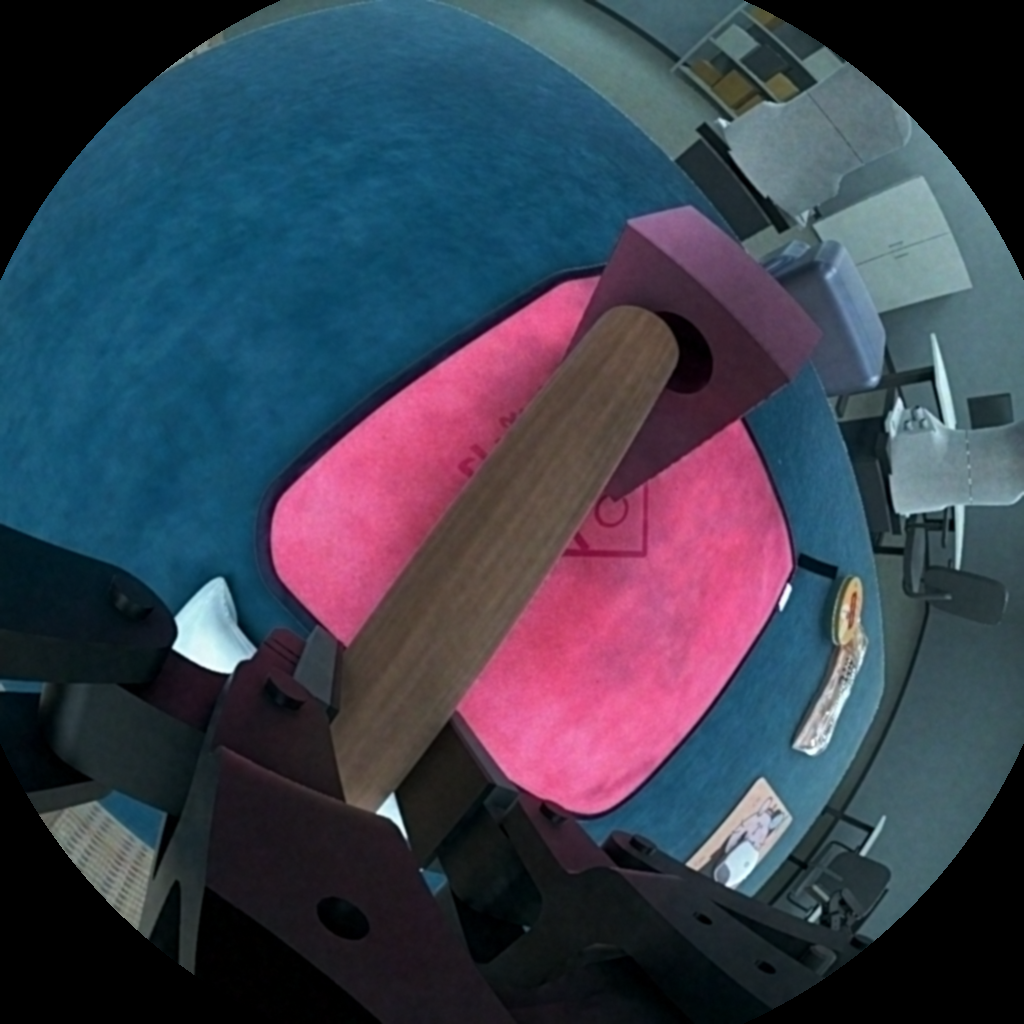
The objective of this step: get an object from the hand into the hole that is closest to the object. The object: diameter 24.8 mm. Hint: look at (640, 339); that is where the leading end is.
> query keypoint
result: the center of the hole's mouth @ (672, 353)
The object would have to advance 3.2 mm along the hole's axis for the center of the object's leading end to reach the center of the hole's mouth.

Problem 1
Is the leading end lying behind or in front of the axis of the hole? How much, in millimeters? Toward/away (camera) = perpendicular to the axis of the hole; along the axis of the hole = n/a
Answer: Behind, 4 mm
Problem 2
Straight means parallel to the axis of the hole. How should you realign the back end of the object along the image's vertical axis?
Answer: Tilt it up
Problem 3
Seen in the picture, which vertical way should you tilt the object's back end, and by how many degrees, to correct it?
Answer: Up, 14°
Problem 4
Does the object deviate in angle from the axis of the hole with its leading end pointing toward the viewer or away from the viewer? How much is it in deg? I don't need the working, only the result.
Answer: Away, 2°
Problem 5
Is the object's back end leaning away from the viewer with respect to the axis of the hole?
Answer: No
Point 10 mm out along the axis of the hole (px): (653, 368)
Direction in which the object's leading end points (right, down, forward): [0.56, -0.79, 0.26]
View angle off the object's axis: 43°
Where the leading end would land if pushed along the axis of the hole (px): (646, 335)
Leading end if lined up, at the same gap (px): (666, 358)
